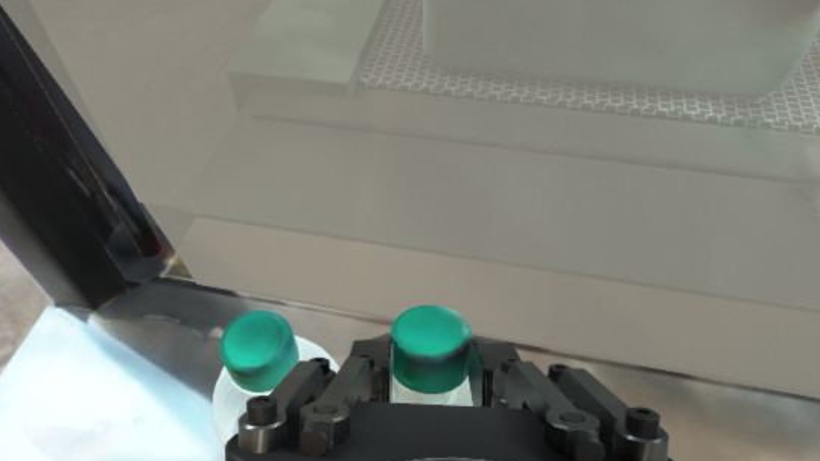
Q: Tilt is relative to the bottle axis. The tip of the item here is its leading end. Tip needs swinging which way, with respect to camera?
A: Away from the camera.
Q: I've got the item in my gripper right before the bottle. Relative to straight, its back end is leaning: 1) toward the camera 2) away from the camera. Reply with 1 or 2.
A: 2
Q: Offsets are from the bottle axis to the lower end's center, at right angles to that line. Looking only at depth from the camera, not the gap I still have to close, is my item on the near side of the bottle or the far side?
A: It's on the near side.
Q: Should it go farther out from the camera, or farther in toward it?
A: Farther out from the camera, 2 mm.
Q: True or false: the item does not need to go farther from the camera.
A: False
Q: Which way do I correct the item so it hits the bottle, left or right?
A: left
